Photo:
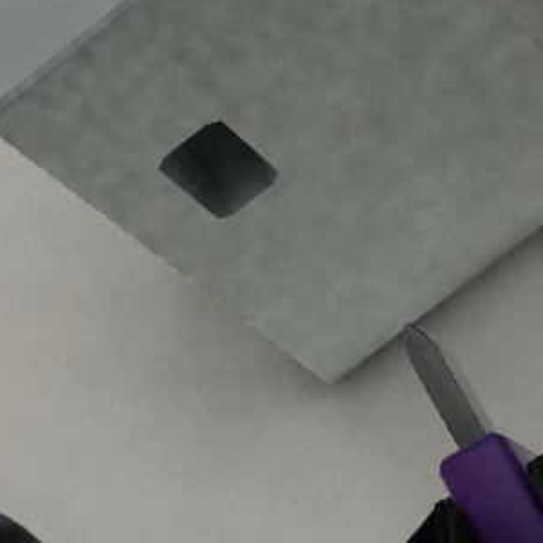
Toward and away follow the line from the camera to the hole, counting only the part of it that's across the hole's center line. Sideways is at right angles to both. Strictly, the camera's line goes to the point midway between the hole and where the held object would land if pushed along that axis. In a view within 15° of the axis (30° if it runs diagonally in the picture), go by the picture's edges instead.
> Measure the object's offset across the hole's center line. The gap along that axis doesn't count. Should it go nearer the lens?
No
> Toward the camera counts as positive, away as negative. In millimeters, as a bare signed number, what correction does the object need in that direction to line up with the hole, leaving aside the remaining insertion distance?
-1.5
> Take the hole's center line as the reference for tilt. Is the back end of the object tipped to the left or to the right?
left
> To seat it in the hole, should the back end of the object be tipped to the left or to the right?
right
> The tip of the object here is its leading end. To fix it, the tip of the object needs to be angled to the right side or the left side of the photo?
It needs to be angled to the left side.
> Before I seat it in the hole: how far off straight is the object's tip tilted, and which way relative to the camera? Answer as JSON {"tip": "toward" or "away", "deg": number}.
{"tip": "toward", "deg": 6}
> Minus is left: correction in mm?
-8.1 mm
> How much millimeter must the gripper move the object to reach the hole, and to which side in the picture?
8.1 mm to the left
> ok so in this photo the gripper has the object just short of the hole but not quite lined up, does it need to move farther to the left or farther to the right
farther to the left
